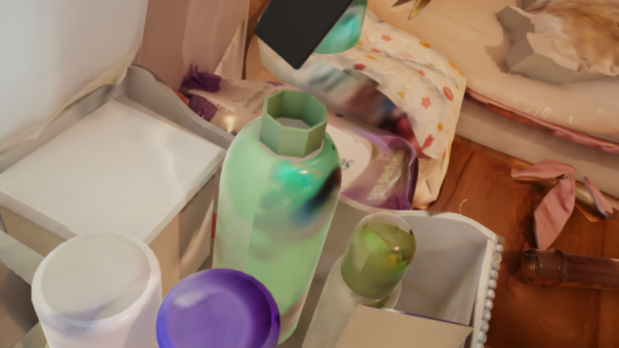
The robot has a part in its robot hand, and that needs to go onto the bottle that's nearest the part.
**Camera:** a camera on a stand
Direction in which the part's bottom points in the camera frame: [-0.10, 0.67, 0.74]
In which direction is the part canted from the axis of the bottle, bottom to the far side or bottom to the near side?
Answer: Far side
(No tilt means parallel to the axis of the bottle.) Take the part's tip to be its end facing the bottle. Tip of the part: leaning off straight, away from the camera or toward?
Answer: Away
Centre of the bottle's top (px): (295,109)
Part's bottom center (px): (318,29)
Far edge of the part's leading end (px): (323,8)
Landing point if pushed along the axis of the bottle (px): (305,89)
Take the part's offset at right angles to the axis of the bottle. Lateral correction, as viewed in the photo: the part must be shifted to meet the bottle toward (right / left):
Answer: Left
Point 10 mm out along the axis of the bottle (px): (299,89)
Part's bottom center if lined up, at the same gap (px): (308,48)
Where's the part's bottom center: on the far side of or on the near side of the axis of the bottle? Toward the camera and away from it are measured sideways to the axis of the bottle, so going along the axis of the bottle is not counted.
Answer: Far side
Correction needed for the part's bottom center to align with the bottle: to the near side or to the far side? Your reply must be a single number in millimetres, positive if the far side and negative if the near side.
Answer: -15.6
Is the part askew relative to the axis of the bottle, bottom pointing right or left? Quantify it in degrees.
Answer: Right, 4°
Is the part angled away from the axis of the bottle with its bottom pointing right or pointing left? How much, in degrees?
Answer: Right, 4°
